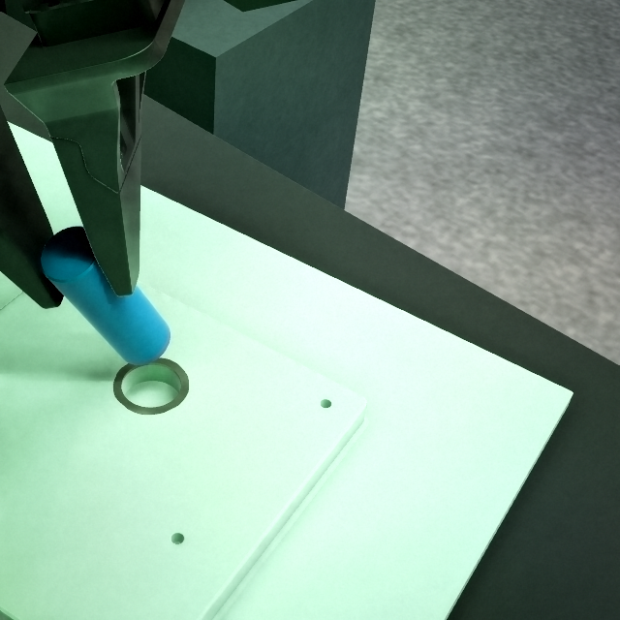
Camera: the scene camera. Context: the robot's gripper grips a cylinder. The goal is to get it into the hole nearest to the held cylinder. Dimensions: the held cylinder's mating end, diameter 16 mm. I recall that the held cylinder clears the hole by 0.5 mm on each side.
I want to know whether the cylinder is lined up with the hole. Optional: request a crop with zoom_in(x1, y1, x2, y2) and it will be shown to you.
zoom_in(0, 120, 360, 480)
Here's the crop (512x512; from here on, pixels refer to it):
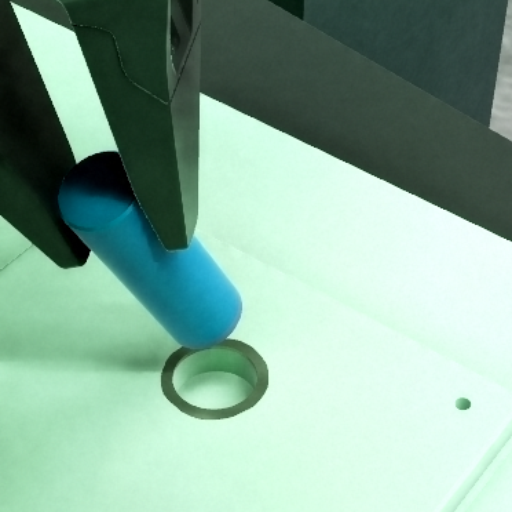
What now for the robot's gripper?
Tilt the cylinder's tail end 21° right and 16° farther from the camera, pivoting on its bottom. Shift the cylinder 2 mm right and 6 mm closer to the camera. Then slide it straight in.
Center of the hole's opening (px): (215, 376)
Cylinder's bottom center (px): (205, 313)
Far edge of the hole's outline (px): (214, 345)
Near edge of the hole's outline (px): (216, 409)
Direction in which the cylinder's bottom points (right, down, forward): [0.23, 0.45, 0.86]
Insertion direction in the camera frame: [-0.09, 0.71, 0.70]
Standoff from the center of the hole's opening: 12 mm
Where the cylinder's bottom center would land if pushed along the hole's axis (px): (206, 355)
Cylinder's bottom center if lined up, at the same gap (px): (214, 335)
